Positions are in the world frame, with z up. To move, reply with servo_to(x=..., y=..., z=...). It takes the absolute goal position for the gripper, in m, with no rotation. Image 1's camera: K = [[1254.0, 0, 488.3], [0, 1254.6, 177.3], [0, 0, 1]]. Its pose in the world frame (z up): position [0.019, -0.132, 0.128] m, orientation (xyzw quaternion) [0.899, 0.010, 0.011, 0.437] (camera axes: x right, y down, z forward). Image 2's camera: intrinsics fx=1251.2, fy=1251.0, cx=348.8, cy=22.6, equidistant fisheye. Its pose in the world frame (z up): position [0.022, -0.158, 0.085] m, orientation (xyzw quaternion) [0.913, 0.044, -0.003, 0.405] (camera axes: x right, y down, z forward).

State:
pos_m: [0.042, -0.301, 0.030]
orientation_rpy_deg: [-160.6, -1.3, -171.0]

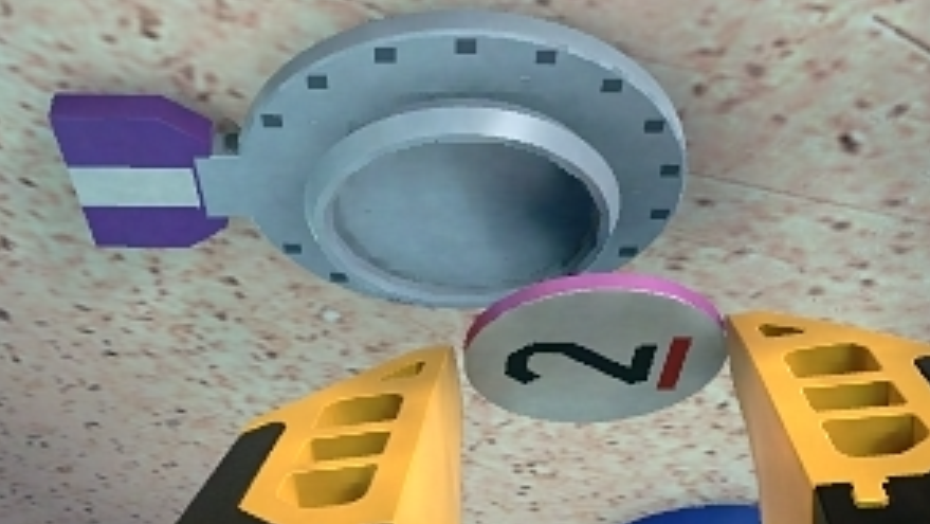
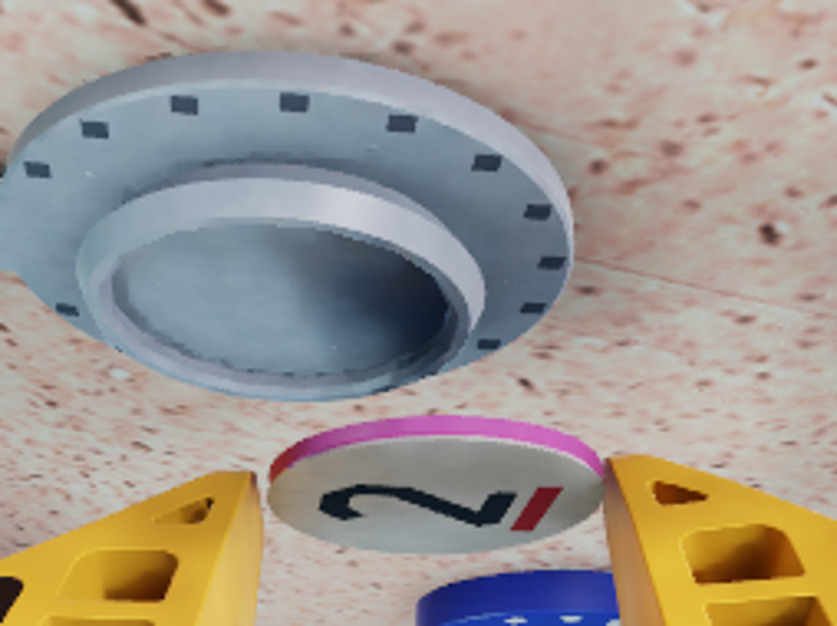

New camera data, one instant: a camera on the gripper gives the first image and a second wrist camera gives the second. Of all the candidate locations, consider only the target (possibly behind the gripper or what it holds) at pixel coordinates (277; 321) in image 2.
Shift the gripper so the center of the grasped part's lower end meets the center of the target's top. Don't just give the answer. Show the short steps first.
Now at [0.042, -0.301, 0.030]
Move by [-0.020, 0.007, -0.016]
x: 0.042 - 0.020 = 0.022
y: -0.301 + 0.007 = -0.294
z: 0.030 - 0.016 = 0.014
Final answer: servo_to(x=0.022, y=-0.294, z=0.014)

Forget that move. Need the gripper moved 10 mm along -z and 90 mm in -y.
servo_to(x=0.042, y=-0.391, z=0.020)
